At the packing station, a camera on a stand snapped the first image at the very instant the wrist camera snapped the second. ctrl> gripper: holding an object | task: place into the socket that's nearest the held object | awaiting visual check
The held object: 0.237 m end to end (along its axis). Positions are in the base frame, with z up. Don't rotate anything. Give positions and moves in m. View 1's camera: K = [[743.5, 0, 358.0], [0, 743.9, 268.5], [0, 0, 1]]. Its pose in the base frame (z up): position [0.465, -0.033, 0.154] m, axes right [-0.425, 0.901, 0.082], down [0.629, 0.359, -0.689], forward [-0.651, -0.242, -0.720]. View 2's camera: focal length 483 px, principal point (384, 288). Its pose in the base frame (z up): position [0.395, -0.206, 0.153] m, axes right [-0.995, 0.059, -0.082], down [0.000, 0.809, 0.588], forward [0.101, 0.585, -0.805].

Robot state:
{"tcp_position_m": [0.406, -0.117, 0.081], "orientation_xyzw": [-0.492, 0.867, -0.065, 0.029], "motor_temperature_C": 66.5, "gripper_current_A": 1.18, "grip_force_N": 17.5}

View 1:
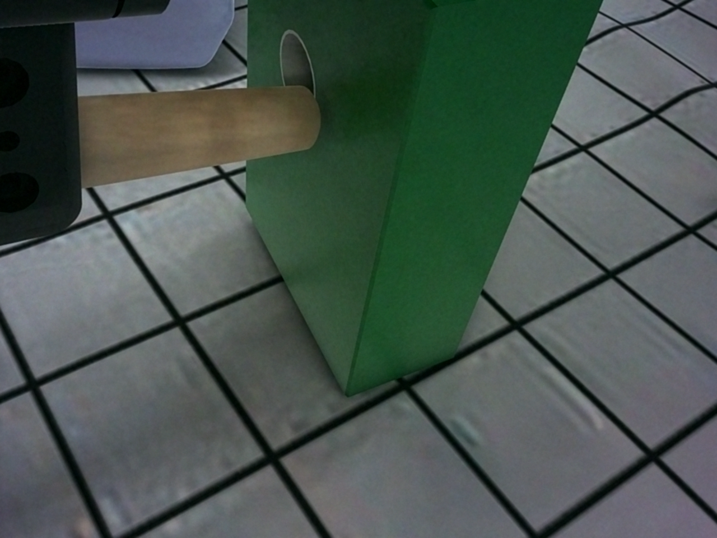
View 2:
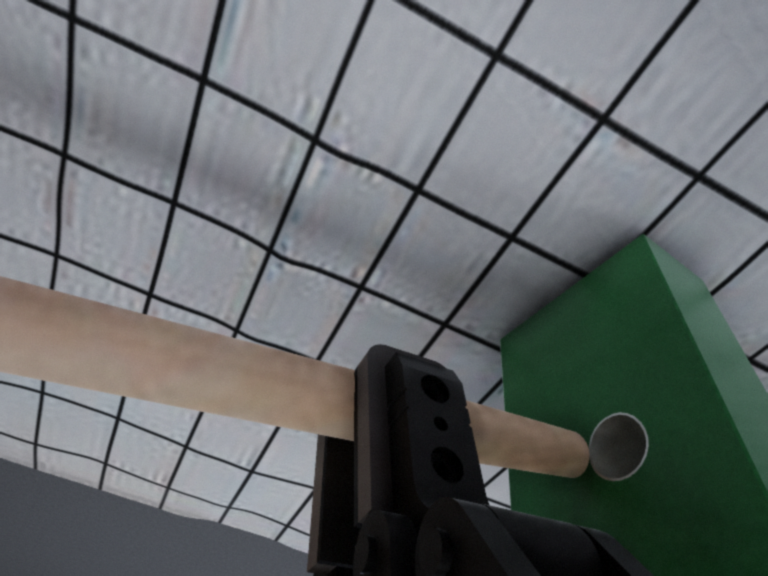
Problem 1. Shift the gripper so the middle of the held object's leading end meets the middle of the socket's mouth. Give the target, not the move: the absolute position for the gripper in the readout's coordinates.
[0.397, -0.124, 0.083]
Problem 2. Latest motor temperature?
66.5 C
